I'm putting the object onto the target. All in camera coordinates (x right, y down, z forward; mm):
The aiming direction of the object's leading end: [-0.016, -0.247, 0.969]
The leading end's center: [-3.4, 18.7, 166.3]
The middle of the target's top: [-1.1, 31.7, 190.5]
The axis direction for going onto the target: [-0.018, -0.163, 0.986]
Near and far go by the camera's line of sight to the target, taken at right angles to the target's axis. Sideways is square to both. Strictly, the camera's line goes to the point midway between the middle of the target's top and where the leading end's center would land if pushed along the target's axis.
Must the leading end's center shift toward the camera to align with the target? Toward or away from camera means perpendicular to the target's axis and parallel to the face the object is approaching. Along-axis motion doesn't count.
No
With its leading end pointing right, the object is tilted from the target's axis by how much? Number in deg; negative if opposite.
0
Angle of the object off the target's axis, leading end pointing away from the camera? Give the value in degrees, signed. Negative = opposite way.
-5
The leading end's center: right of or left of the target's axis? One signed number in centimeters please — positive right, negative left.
-0.2
